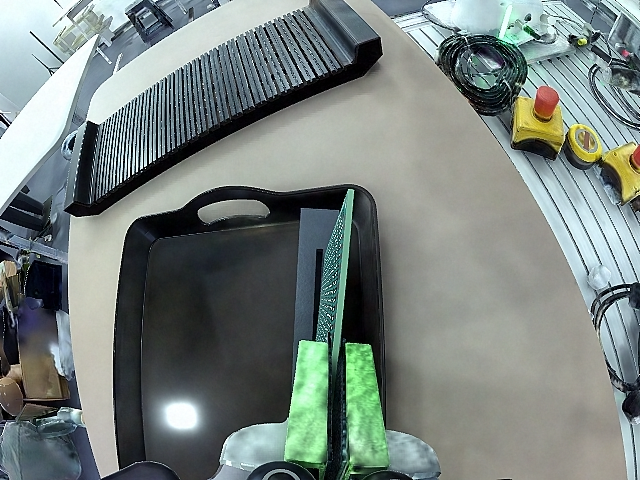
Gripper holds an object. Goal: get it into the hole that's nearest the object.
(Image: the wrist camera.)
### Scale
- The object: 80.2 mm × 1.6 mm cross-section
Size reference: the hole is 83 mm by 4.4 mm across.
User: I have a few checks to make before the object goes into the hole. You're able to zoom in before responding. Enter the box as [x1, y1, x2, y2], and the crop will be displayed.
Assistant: [200, 210, 440, 450]
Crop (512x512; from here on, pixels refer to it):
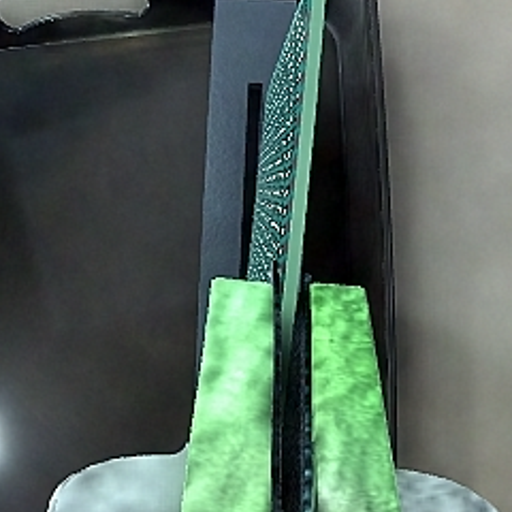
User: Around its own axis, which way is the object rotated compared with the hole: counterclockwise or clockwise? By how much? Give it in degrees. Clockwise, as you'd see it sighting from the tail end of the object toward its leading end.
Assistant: Clockwise, 3.4°
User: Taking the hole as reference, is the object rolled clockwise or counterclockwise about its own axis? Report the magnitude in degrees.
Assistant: Clockwise, 3.4°
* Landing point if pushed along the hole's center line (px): (254, 229)
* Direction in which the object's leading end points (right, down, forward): [-0.04, 0.19, 0.98]
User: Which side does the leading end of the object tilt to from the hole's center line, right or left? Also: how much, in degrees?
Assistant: Right, 0.9°
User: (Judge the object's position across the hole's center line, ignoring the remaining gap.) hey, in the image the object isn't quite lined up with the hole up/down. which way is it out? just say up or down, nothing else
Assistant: down
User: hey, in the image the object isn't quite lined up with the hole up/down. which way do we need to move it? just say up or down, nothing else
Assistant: up
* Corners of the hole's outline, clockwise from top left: (248, 82), (262, 83), (250, 358), (235, 357)
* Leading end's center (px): (254, 229)
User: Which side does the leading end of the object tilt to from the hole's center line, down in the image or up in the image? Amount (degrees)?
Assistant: Up, 0.7°
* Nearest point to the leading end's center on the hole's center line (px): (249, 221)
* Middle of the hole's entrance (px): (249, 221)
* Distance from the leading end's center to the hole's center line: 3 mm
